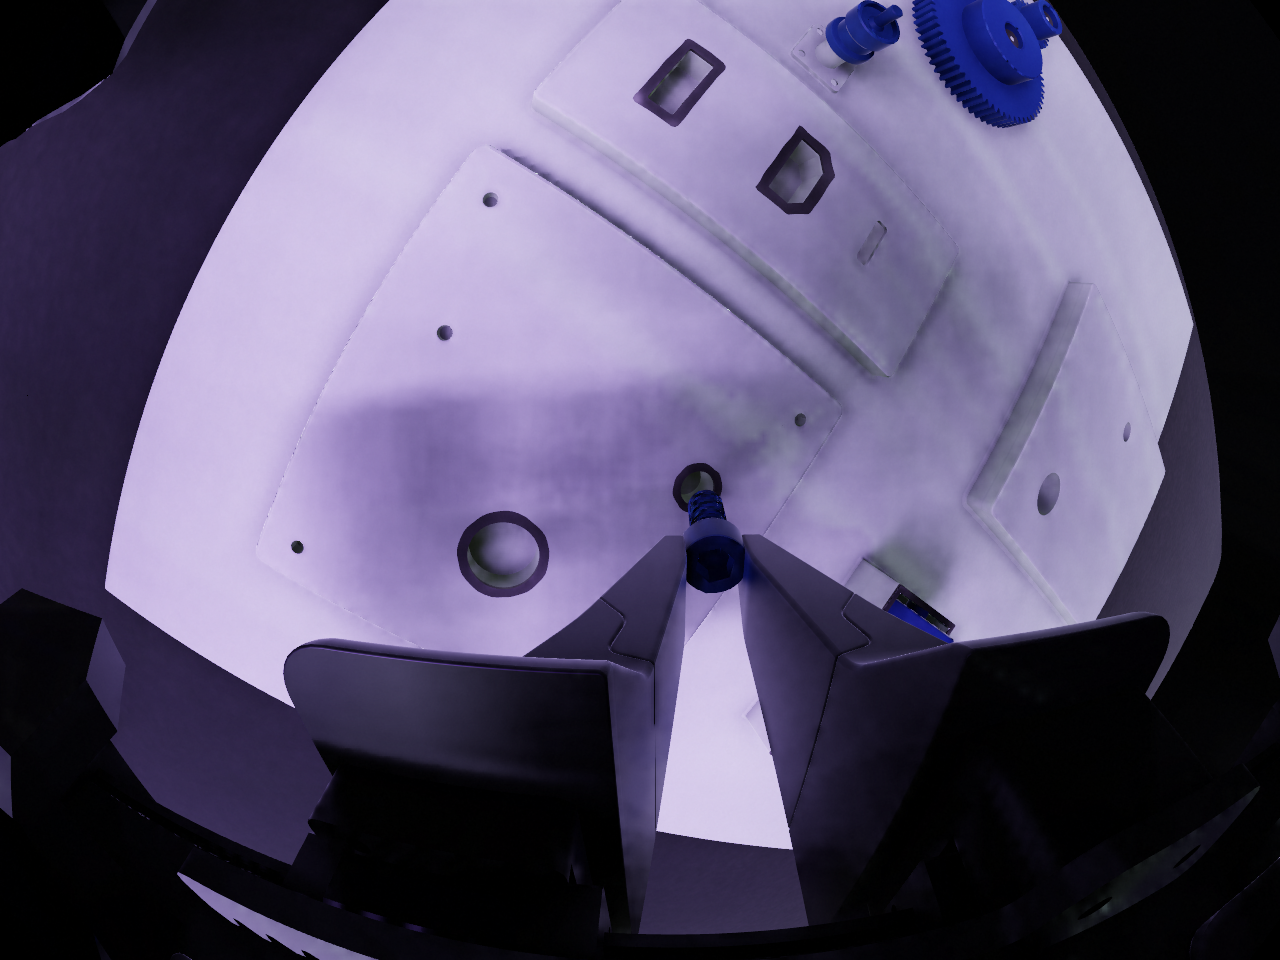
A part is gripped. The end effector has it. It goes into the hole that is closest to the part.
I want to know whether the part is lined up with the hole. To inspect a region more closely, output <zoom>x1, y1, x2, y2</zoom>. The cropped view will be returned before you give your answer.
<zoom>670, 450, 820, 600</zoom>
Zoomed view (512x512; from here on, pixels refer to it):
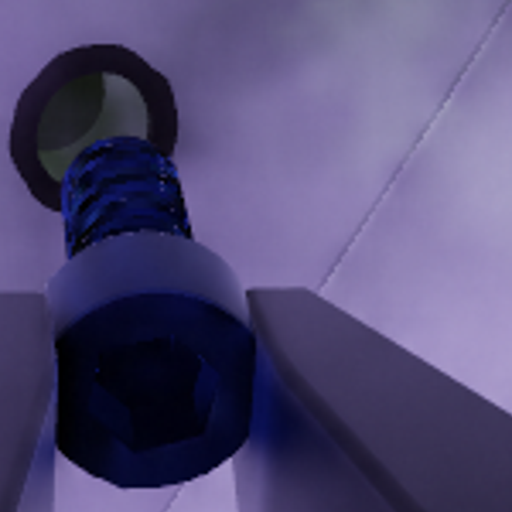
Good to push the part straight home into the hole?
No. Swing the part's rear end 17 degrees to the right and 5 degrees toward the top of the picture, pivoting on its leading end. Shift the part 2.7 mm toward the top of the picture. Then slide it straight in.
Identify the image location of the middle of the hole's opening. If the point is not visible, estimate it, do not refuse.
(95, 132)
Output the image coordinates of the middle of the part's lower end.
(119, 187)
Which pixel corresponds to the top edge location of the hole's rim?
(97, 72)
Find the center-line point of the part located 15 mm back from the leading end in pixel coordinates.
(136, 286)
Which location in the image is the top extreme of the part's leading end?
(122, 131)
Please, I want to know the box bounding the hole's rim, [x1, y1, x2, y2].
[36, 73, 152, 192]
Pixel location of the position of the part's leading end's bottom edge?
(117, 242)
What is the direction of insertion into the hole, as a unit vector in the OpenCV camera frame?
[-0.25, -0.27, 0.93]
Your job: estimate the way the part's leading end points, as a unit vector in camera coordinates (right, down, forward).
[0.04, -0.36, 0.93]
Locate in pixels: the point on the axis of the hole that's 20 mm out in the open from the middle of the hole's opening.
(208, 225)
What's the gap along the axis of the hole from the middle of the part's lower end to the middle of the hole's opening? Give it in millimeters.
4.3 mm
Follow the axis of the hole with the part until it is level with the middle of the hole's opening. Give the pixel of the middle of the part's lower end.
(98, 168)
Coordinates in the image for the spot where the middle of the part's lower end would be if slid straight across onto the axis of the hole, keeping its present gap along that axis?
(117, 150)
